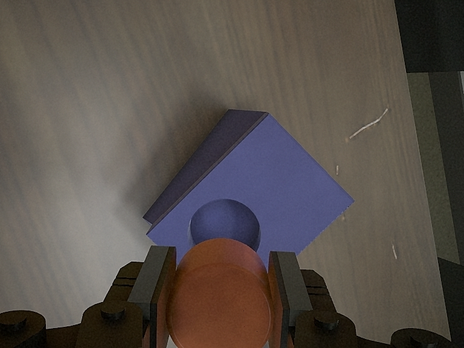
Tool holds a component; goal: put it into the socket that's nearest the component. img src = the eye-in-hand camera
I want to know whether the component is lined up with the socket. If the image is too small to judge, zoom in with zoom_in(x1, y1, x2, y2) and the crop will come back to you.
zoom_in(120, 88, 380, 348)
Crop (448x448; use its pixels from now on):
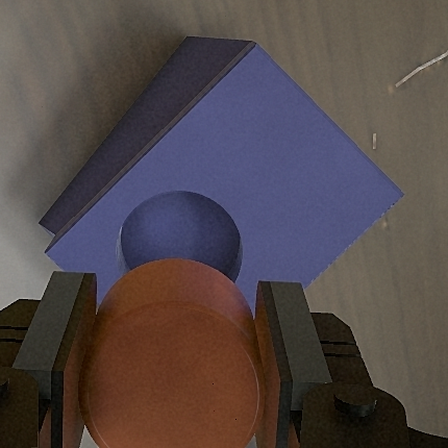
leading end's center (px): [174, 337]
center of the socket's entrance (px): [179, 253]
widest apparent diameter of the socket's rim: 127 px
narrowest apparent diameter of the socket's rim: 123 px
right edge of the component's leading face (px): [255, 336]
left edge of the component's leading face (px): [93, 337]
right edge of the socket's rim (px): [242, 253]
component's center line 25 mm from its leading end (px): [171, 397]
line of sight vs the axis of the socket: 14 degrees
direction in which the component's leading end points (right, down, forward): [0.00, -0.15, 0.99]
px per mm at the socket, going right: 3.9
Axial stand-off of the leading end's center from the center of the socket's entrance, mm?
Unclear when looking along the axis: probably 73 to 99 mm. A side view would help.
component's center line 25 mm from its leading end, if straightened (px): [170, 395]
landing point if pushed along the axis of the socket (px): [182, 227]
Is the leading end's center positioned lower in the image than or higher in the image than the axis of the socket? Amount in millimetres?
higher, 7 mm
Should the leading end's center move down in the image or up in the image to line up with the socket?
down
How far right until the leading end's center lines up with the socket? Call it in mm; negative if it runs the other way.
-1
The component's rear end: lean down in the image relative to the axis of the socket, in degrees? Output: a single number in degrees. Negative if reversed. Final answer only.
1
